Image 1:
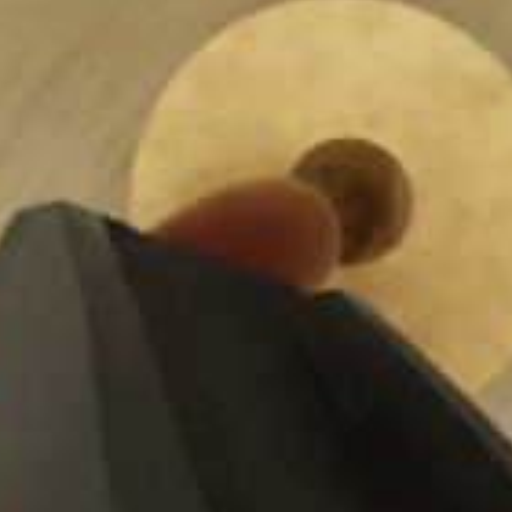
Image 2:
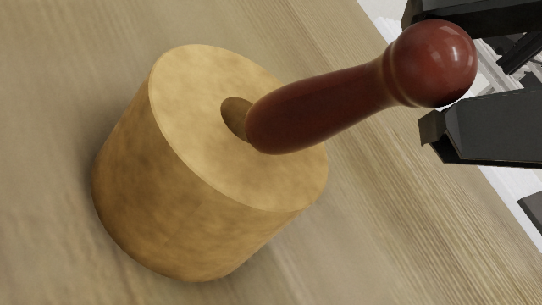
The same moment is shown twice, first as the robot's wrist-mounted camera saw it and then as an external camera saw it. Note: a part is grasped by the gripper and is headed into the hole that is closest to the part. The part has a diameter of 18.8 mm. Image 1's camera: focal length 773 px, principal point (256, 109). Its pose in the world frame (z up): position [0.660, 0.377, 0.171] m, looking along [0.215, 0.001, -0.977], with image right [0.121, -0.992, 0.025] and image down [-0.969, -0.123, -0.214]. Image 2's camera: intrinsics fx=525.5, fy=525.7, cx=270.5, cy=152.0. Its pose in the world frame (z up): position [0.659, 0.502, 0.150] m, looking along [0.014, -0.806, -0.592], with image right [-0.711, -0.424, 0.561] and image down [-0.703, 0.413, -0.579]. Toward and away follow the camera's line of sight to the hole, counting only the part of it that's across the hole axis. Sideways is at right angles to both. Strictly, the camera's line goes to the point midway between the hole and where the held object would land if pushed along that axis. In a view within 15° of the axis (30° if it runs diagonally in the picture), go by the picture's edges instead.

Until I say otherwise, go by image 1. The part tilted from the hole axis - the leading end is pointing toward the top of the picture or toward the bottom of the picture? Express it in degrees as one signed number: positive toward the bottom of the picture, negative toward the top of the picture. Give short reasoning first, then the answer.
Leading end at (286, 234)
10 mm back along its center line: (262, 248)
If it were straight, that would be at (291, 230)
The difference has a component of 18.1 px toward the bottom of the picture
At about 7.72 px/mm, that's 18.1 / 7.72 = 2.3 mm
Its rear end leans asin(2.3 / 10) = 13° that way, so its leading end points toward the top of the picture
Final answer: -13
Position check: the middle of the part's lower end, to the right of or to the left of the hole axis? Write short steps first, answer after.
Leading end at (286, 234), hole at (349, 200)
Gap along the axis ≈ 10.0 mm
Pushed straight in, it lands at (282, 238)
Its miss has a component of 66.8 px to the left
Scale that way ≈ 6.35 px/mm
Offset = 66.8 / 6.35 = 10.5 mm
Final answer: left
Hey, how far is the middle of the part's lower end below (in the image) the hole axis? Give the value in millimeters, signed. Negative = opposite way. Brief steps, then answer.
Leading end at (286, 234), hole at (349, 200)
Gap along the axis ≈ 10.0 mm
Pushed straight in, it lands at (282, 238)
Its miss has a component of 37.9 px toward the bottom of the picture
Scale that way ≈ 6.41 px/mm
Offset = 37.9 / 6.41 = 5.9 mm
Final answer: +5.9
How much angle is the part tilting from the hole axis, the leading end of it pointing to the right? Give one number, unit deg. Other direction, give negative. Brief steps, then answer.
Leading end at (286, 234)
10 mm back along its center line: (262, 248)
If it were straight, that would be at (291, 230)
The difference has a component of 29.5 px to the left
At about 7.61 px/mm, that's 29.5 / 7.61 = 3.9 mm
Its rear end leans asin(3.9 / 10) = 23° that way, so its leading end points to the right
Final answer: +23
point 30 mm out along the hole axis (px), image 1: (384, 175)
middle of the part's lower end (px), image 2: (266, 128)
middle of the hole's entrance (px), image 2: (247, 120)
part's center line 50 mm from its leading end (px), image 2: (385, 82)
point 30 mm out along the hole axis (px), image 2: (300, 58)
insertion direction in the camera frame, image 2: [-0.56, 0.58, 0.59]
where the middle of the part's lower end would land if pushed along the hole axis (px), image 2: (248, 147)
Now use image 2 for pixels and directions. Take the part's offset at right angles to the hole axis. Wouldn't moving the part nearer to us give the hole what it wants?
No
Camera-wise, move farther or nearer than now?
Farther
